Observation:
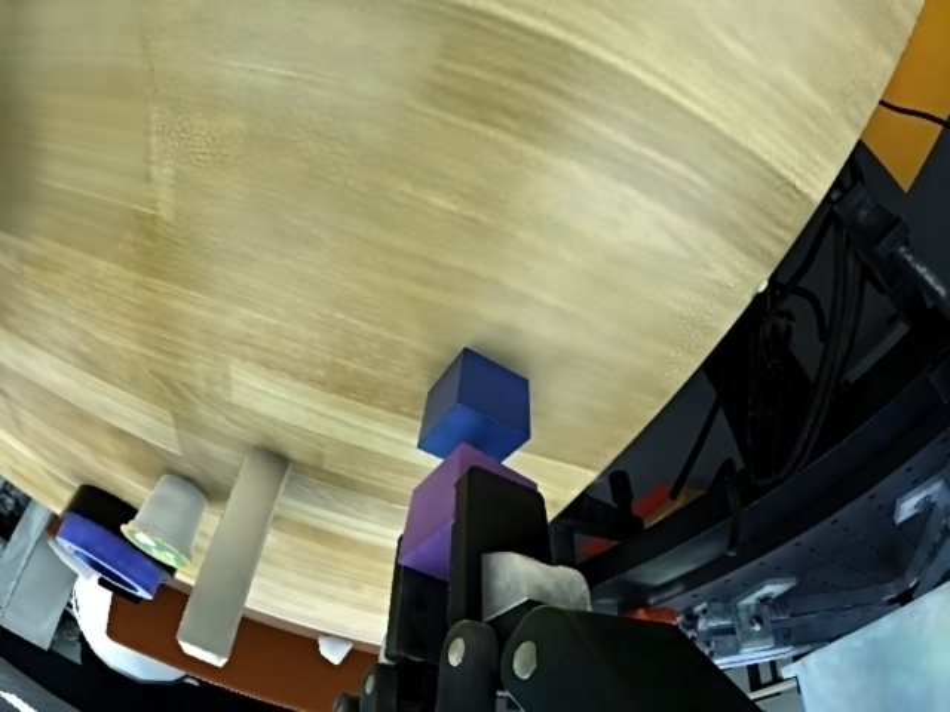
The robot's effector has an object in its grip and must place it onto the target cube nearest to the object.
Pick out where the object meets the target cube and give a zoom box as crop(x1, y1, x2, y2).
crop(360, 350, 580, 570)
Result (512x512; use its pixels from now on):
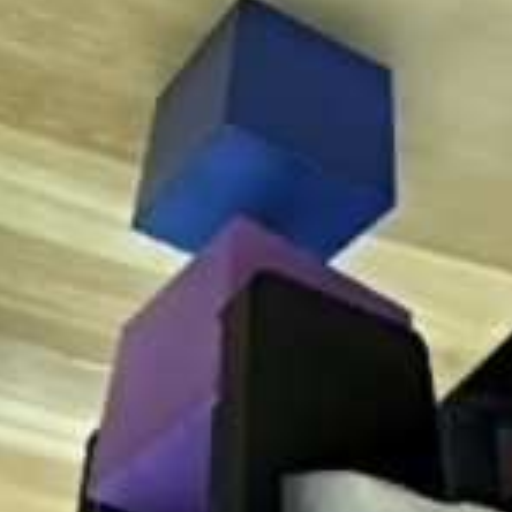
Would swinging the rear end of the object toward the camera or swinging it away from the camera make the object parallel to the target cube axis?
Away
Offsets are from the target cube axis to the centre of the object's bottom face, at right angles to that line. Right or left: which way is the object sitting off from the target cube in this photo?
right
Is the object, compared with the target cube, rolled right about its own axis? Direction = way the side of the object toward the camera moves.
Yes
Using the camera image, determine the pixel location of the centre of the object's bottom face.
(264, 320)
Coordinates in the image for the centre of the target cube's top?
(259, 219)
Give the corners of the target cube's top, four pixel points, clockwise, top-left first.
(225, 122), (400, 206), (288, 298), (127, 230)
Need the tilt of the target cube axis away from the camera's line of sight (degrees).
51 degrees
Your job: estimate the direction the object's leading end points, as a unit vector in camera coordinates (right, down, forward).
[0.06, -0.52, 0.85]
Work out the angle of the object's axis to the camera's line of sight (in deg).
49 degrees
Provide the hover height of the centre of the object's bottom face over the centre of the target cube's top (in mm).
15.0 mm
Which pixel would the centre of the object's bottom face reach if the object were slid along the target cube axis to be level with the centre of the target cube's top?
(271, 224)
